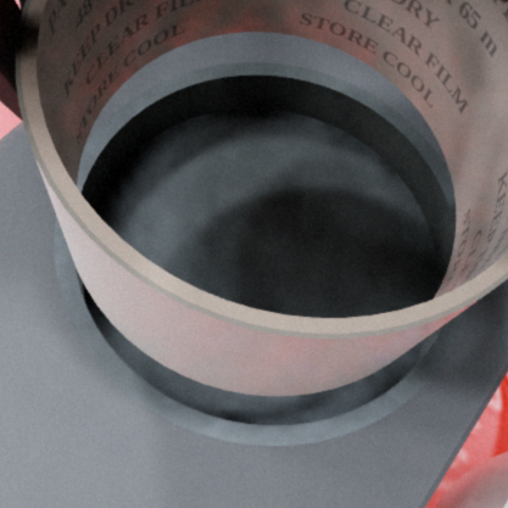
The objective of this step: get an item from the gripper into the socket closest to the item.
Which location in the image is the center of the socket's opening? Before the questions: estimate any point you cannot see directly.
[272, 230]

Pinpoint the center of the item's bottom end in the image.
[274, 190]

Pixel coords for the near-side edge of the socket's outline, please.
[226, 419]

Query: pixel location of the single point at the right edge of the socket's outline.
[456, 276]

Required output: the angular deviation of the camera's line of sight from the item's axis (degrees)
26.2

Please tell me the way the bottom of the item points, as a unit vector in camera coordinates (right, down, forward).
[-0.16, 0.36, 0.92]

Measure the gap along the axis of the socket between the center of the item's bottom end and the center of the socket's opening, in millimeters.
18

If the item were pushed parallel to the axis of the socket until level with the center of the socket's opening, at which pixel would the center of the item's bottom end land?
[265, 228]

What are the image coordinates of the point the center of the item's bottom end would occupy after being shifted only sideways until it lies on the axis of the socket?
[282, 192]

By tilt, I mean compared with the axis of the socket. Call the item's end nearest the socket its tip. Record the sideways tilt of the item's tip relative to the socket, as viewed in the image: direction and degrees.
Left, 1.9°

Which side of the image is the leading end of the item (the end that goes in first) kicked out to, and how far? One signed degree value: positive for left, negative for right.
1.9°

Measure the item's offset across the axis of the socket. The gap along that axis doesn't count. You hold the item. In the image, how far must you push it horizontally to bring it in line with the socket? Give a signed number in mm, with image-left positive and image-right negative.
-2 mm

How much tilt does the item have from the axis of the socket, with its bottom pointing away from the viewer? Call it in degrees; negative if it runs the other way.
3.6

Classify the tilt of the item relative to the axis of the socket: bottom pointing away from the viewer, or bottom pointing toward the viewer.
Away

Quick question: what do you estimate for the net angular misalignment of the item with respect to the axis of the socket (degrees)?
4.0
